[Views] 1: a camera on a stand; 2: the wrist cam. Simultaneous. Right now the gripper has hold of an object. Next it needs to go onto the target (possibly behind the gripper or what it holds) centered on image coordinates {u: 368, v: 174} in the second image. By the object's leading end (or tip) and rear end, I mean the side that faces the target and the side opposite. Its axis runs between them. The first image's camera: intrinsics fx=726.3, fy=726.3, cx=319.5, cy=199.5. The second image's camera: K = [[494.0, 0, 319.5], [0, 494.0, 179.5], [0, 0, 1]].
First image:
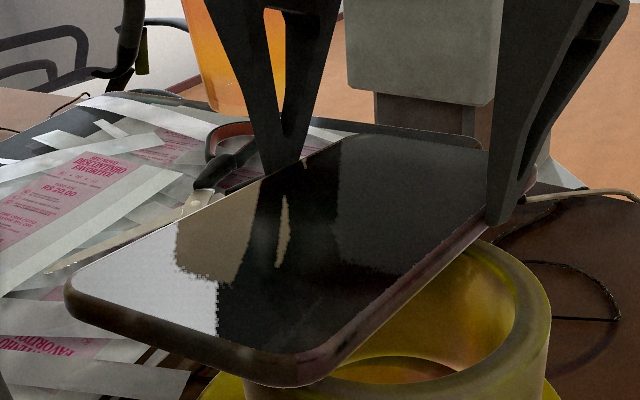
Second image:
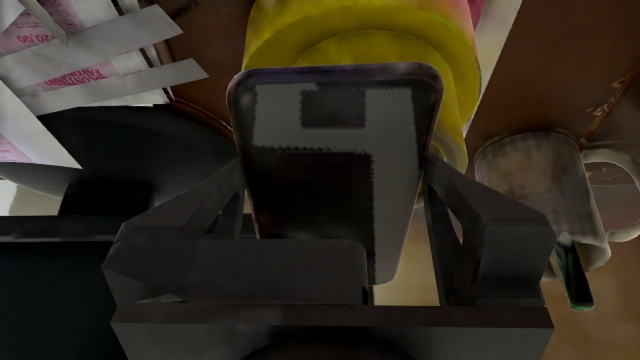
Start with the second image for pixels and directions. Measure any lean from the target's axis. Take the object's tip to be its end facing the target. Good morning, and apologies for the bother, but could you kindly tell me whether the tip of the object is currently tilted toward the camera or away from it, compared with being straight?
Away
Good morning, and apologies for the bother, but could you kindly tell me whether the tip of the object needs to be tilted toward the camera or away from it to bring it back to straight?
Toward
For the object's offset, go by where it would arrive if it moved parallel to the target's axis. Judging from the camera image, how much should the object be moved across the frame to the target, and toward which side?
17 mm toward the right
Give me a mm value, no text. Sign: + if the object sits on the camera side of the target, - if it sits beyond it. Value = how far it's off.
6
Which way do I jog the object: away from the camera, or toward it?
away
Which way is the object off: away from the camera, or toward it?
toward
